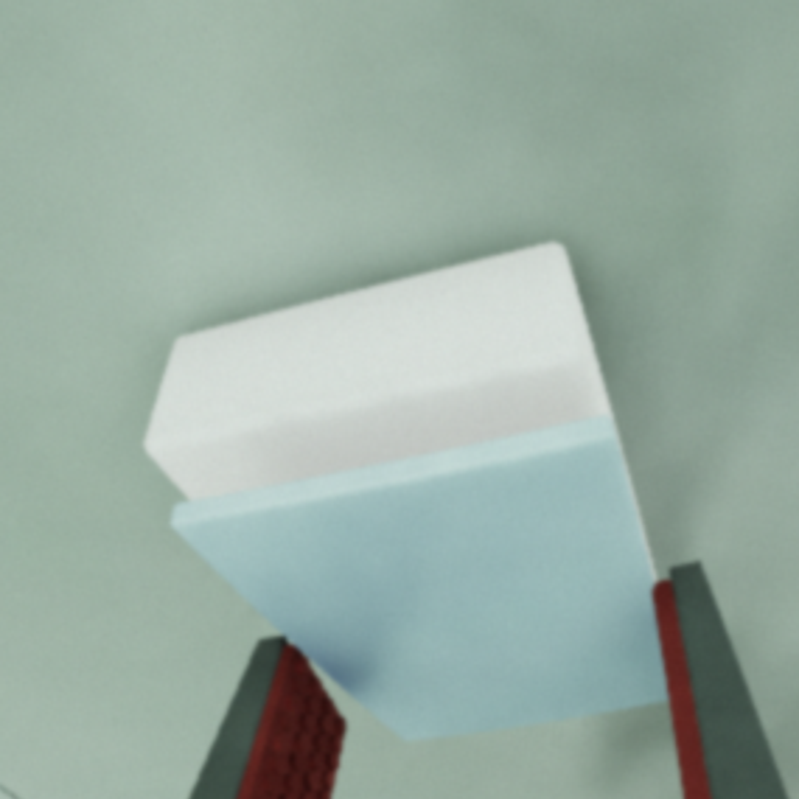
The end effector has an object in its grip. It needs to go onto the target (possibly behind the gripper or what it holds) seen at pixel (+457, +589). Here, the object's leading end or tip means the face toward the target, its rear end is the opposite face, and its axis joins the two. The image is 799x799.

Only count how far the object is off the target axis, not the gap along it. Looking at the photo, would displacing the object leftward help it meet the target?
Yes
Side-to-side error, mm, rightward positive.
3.0 mm
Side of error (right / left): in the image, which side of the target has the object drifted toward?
Right
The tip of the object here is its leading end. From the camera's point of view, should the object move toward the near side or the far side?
Toward the far side.
